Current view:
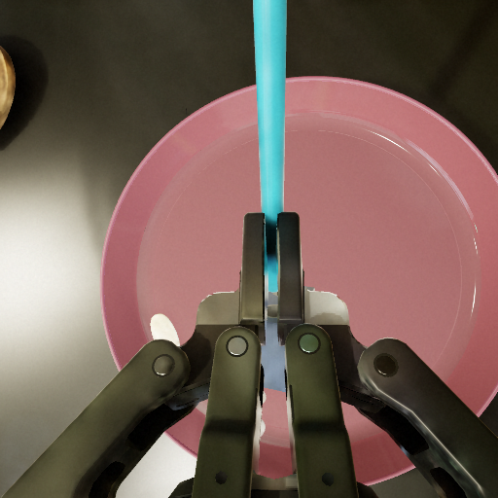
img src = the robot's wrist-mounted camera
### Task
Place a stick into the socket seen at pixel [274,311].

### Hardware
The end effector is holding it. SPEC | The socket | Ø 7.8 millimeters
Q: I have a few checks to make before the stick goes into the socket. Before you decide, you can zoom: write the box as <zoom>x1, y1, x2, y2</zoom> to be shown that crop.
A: <zoom>200, 220, 340, 360</zoom>
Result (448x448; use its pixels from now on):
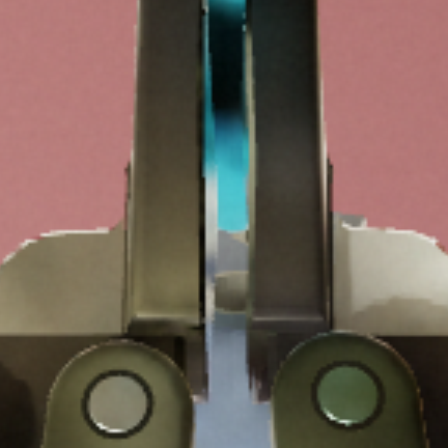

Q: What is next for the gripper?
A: Tilt the stick's back end 22° further from the camera, pivoting on its leading end. Move the stick 6.4 mm nearer to the camera. Then guide it straight in.

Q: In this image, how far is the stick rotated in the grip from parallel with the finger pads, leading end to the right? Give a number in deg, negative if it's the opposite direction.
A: 0

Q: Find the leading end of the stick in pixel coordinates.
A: (233, 212)

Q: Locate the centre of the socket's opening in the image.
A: (235, 292)

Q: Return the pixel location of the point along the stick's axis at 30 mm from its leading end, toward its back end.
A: (231, 44)

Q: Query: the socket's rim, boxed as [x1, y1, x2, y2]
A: [203, 274, 267, 311]

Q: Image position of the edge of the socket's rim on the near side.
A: (235, 311)

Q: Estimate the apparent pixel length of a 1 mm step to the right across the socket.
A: 8.2

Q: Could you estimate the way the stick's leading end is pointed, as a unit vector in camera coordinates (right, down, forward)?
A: [0.05, 0.67, 0.74]

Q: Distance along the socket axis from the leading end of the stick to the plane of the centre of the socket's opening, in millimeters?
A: 7.5 mm

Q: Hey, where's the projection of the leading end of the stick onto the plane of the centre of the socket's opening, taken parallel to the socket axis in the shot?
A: (234, 263)
